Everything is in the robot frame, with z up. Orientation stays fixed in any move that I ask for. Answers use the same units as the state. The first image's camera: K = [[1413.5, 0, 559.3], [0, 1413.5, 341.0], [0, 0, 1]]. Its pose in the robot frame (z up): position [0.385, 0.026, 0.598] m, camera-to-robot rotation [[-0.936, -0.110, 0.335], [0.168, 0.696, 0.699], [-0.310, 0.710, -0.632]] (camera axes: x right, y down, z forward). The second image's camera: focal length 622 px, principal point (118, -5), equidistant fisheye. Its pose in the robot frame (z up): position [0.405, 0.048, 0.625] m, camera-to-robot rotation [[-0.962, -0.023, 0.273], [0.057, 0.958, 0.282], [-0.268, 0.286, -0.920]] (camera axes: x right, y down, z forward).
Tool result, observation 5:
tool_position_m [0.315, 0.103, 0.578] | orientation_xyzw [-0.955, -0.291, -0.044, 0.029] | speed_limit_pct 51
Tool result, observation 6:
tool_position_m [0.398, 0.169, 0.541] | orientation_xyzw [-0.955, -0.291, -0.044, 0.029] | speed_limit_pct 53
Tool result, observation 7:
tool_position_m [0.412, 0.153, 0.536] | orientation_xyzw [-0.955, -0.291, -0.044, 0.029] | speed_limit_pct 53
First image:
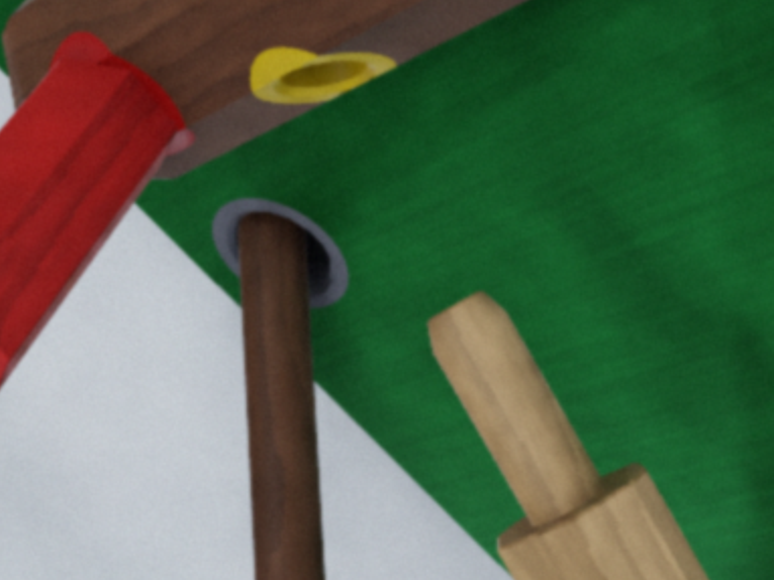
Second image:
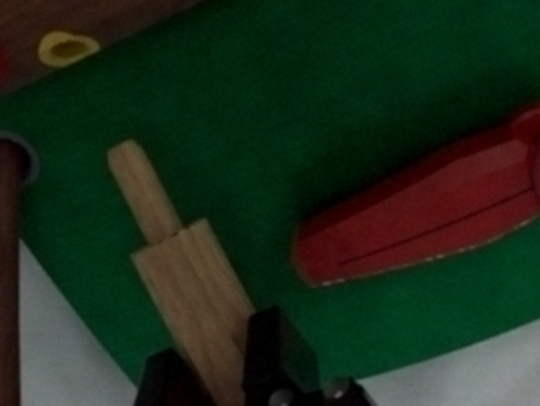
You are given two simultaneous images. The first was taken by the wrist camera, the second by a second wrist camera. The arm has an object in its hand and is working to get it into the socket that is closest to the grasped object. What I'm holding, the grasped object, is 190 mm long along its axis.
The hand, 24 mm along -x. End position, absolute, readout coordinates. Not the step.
[0.388, 0.153, 0.536]
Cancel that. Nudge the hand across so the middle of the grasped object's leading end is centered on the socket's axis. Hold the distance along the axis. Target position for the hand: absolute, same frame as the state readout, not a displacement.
[0.419, 0.153, 0.540]
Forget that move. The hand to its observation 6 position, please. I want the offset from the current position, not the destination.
[-0.014, 0.016, 0.005]
